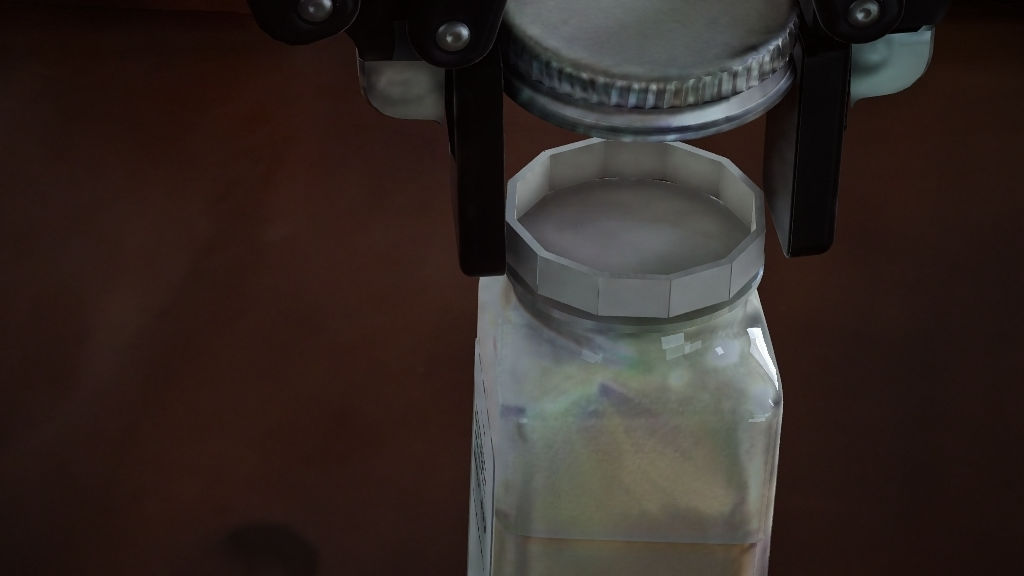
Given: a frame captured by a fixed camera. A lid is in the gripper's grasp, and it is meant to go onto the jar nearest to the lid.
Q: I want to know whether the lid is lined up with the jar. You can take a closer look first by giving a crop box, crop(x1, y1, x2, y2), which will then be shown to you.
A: crop(420, 0, 860, 440)
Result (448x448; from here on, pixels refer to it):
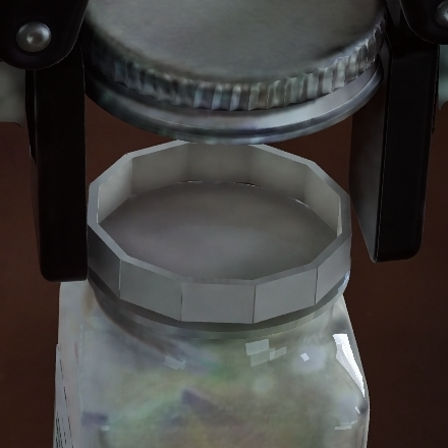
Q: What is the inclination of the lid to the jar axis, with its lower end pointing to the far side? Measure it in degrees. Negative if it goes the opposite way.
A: 4
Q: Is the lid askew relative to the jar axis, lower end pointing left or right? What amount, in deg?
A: 0°
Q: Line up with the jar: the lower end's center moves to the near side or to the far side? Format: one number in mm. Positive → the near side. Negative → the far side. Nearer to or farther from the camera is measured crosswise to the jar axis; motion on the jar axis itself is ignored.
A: -0.2
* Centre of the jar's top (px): [219, 208]
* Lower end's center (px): [225, 52]
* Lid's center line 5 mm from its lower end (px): [227, 22]
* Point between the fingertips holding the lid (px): [223, 247]
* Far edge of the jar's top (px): [223, 137]
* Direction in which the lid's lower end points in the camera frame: [-0.02, 0.77, 0.63]
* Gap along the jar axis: 25.9 mm
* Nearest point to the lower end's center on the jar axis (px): [227, 51]
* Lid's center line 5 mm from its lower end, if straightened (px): [227, 20]
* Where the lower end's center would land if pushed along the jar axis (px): [217, 209]
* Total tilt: 4°
